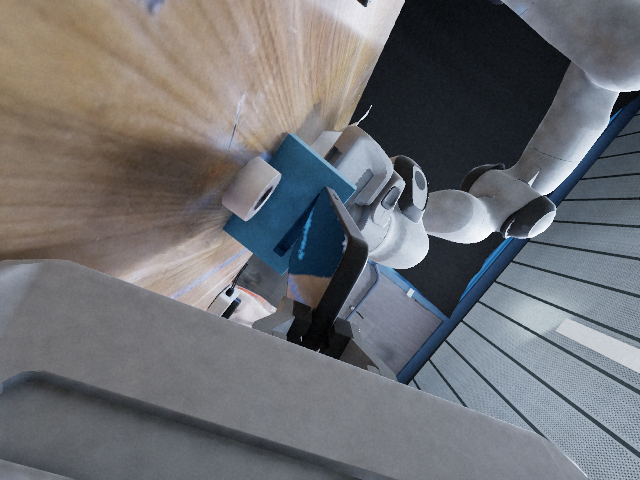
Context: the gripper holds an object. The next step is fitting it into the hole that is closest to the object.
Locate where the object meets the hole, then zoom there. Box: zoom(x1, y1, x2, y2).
zoom(150, 110, 440, 400)
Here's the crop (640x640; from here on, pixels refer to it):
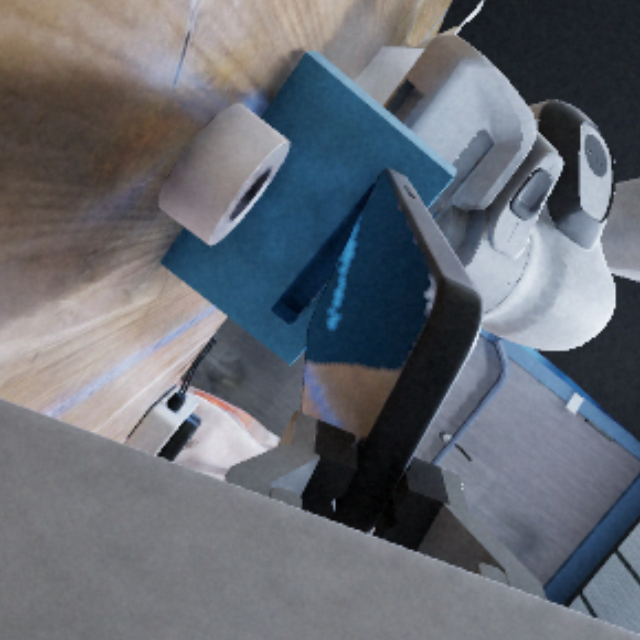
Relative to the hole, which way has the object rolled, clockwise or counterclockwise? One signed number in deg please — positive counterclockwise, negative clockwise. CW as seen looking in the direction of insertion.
13.1
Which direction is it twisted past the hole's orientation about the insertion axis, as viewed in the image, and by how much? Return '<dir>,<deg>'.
counterclockwise,13.1
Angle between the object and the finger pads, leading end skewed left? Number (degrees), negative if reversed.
1.6
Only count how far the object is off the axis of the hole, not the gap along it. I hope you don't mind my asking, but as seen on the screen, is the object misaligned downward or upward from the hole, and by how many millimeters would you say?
Upward, 7.7 mm
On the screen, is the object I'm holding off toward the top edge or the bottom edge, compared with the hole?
top
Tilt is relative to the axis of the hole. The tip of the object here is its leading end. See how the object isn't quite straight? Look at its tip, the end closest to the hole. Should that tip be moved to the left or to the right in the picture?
Right
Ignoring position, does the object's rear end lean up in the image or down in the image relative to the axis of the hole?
Up
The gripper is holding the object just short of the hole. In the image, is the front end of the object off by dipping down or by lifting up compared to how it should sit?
down
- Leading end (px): x=354, y=252
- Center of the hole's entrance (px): x=330, y=257
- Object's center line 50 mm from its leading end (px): x=359, y=288
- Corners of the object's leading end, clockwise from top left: x=377, y=175, x=400, y=186, x=333, y=324, x=311, y=315
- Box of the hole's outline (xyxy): [270, 181, 397, 326]
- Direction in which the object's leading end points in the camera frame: [-0.06, -0.32, 0.94]
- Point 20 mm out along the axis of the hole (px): x=320, y=271
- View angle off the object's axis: 16.1°
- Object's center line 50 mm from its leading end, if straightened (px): x=329, y=291
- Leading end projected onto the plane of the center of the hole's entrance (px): x=360, y=243
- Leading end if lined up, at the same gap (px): x=323, y=266
